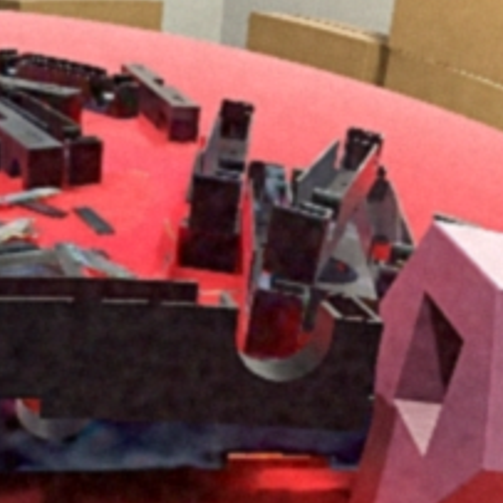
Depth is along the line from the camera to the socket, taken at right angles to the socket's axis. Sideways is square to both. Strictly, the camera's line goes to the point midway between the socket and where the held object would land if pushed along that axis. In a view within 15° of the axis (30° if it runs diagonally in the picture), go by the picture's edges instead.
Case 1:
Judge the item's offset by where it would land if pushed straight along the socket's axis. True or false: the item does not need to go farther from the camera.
True

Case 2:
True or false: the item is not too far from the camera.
False

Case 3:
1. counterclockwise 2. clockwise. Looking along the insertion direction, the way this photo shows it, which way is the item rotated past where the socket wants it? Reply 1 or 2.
1

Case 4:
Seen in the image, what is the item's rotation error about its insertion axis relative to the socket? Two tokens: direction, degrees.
anticlockwise 9
